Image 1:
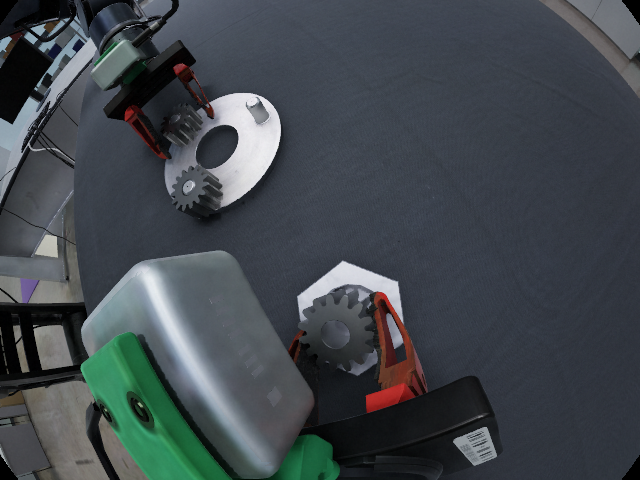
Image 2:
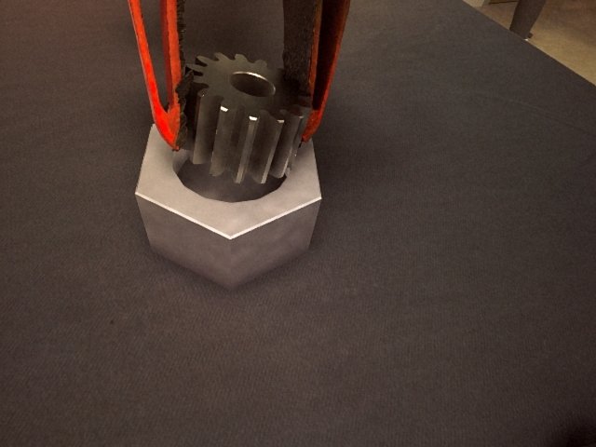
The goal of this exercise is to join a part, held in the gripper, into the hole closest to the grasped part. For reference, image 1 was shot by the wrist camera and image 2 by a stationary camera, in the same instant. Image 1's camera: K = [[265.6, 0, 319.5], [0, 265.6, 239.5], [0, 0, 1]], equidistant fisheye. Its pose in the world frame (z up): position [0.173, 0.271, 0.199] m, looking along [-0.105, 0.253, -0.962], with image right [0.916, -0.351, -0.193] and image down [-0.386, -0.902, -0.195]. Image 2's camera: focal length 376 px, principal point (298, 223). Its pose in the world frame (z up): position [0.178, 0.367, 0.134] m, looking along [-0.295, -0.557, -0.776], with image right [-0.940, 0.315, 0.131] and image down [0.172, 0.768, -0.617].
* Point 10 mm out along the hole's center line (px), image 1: (349, 321)
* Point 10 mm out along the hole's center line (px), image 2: (232, 137)
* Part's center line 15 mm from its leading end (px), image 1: (340, 329)
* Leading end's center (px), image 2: (238, 146)
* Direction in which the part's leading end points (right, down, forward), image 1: [0.34, 0.07, 0.94]
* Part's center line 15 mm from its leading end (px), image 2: (245, 111)

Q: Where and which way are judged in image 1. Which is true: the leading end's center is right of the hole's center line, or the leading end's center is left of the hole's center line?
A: Left

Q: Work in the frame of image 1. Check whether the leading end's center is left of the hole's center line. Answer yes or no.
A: Yes

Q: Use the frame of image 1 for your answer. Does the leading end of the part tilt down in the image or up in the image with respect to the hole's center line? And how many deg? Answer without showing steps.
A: 7° up

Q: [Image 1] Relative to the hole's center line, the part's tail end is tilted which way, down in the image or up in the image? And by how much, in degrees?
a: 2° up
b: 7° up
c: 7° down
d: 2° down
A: c
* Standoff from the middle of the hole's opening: 4.5 mm
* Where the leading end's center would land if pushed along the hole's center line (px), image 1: (348, 322)

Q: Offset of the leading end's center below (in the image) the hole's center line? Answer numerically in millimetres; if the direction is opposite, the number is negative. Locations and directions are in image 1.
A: 2.0
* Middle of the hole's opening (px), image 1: (350, 319)
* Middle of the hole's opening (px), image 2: (232, 158)
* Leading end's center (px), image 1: (347, 323)
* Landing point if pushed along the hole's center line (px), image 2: (237, 155)
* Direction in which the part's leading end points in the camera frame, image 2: [-0.29, 0.68, 0.68]

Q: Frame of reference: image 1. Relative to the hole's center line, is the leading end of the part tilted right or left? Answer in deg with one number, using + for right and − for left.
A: 9

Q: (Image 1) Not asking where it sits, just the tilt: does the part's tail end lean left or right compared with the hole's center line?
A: Left
